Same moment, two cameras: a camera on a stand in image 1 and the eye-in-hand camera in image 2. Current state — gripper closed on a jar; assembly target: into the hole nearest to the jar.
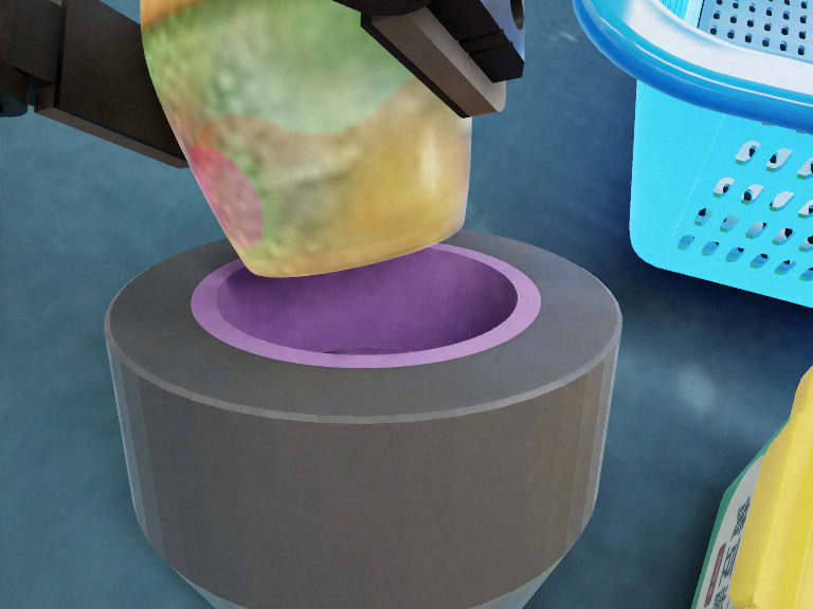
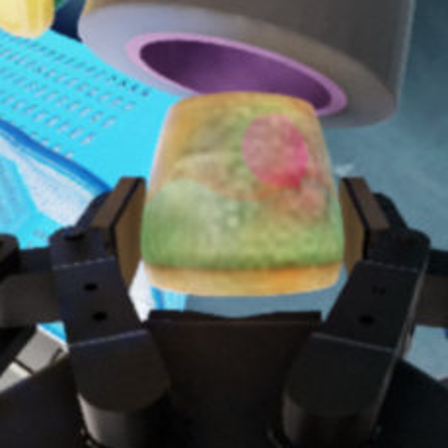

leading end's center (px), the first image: x=357, y=246
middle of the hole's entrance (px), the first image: x=368, y=288
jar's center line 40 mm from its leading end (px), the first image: x=311, y=42
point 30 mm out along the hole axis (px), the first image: x=367, y=137
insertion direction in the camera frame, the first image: [-0.01, 0.92, 0.39]
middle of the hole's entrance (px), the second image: x=234, y=80
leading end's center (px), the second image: x=241, y=108
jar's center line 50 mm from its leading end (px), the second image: x=242, y=273
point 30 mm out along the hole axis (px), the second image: x=209, y=176
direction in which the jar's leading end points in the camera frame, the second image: [-0.01, -0.98, 0.18]
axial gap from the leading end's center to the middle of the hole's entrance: 7.4 mm
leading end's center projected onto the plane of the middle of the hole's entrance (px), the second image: x=246, y=85
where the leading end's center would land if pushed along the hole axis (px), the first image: x=357, y=280
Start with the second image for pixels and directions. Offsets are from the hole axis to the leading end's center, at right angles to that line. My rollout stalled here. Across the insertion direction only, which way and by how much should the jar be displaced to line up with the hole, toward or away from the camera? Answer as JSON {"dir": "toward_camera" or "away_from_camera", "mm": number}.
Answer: {"dir": "toward_camera", "mm": 2.4}
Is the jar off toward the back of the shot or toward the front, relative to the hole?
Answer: Toward the back
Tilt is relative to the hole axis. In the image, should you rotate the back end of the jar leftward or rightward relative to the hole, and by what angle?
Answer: Leftward, 14°
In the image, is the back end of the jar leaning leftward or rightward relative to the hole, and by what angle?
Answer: Rightward, 14°
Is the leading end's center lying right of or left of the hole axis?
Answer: right
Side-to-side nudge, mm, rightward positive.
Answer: -4.1 mm
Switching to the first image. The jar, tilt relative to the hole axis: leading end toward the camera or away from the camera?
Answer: toward
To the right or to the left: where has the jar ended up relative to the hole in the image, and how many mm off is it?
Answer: To the left, 2.1 mm
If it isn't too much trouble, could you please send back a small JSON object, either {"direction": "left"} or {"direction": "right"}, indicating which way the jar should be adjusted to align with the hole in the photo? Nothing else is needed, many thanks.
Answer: {"direction": "right"}
